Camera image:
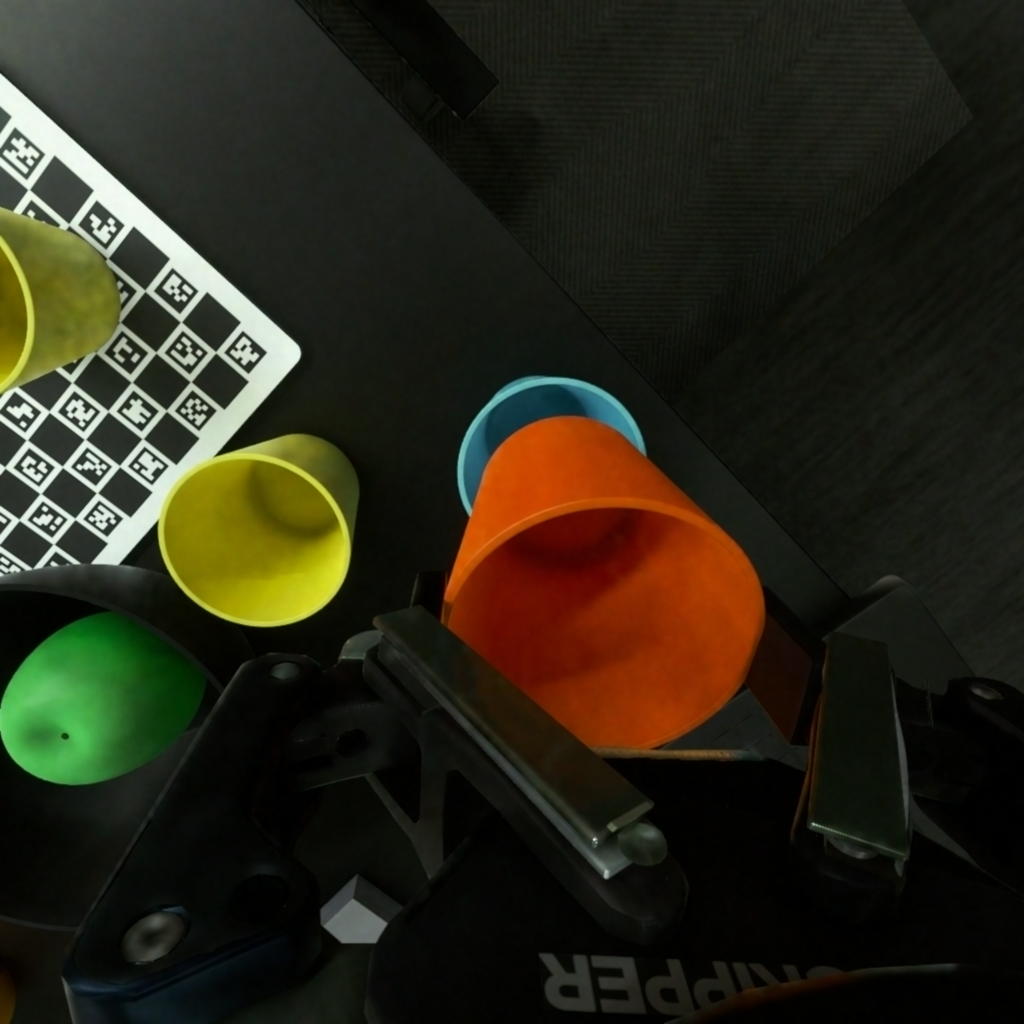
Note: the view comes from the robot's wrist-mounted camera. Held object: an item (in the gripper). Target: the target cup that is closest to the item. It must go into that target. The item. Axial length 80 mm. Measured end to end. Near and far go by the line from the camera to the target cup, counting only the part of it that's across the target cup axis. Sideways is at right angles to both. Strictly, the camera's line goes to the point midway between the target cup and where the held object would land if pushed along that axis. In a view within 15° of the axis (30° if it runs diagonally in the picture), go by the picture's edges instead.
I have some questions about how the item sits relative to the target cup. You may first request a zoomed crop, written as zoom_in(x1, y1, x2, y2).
zoom_in(390, 240, 800, 650)
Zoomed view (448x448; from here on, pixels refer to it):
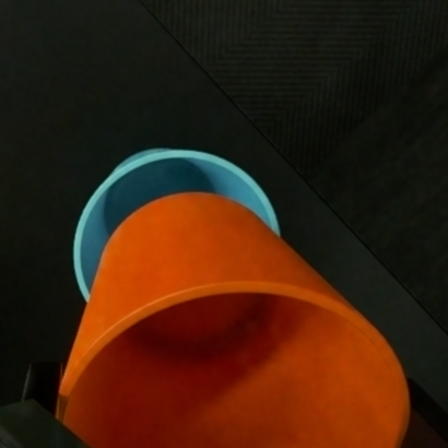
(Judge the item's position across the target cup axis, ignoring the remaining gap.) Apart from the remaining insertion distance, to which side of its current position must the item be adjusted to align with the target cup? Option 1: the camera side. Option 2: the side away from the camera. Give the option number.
2
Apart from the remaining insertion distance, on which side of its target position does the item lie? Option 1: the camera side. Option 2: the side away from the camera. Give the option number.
1
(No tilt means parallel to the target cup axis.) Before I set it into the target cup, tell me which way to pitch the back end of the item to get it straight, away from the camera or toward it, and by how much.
Toward the camera by 8°
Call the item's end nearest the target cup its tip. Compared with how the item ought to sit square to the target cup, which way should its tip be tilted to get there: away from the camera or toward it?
Away from the camera
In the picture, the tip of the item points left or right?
right
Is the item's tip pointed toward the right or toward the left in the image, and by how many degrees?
Toward the right, 4°
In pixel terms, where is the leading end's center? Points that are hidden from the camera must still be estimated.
(189, 277)
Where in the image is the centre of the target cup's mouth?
(178, 255)
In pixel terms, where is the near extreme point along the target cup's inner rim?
(141, 164)
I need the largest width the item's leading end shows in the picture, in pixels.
181
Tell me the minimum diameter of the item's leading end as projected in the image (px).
160
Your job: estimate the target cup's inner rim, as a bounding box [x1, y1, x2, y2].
[80, 158, 274, 344]
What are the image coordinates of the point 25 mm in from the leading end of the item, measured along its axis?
(199, 316)
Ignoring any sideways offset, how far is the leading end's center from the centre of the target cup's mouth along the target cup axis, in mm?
40.7 mm
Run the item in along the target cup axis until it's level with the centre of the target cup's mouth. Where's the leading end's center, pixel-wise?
(175, 243)
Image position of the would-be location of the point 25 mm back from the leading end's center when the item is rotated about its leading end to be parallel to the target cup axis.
(200, 304)
